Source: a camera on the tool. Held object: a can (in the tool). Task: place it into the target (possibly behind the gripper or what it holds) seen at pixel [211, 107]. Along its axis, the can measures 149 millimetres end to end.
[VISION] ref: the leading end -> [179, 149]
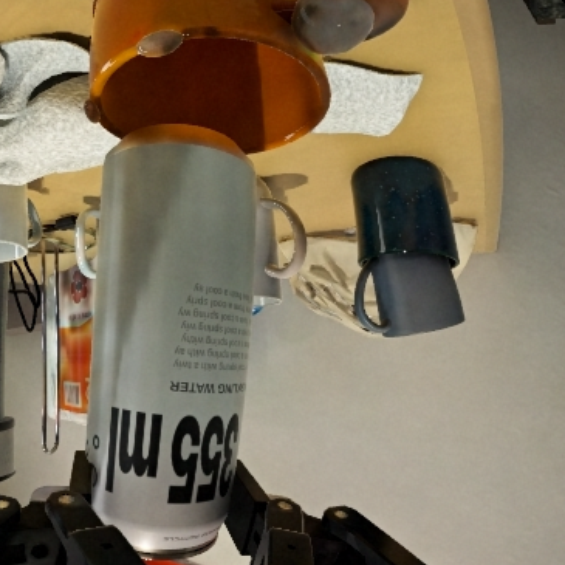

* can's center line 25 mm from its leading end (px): [178, 208]
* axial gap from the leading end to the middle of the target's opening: 9.2 mm
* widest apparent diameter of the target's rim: 220 px
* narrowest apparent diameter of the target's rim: 116 px

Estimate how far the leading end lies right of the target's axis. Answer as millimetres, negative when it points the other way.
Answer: -13.6
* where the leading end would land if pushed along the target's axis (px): [177, 129]

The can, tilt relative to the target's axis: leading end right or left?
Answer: right

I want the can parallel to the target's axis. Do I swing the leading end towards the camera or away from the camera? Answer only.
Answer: away

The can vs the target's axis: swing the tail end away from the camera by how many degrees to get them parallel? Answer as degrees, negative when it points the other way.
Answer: -3
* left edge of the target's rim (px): [103, 117]

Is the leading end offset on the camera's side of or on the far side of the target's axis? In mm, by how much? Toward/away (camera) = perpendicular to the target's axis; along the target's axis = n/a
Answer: 15.1 mm to the far side

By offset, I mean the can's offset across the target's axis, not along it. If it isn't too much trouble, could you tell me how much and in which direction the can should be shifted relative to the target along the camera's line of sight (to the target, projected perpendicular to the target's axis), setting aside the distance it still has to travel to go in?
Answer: 15.1 mm toward the camera
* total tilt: 6 degrees
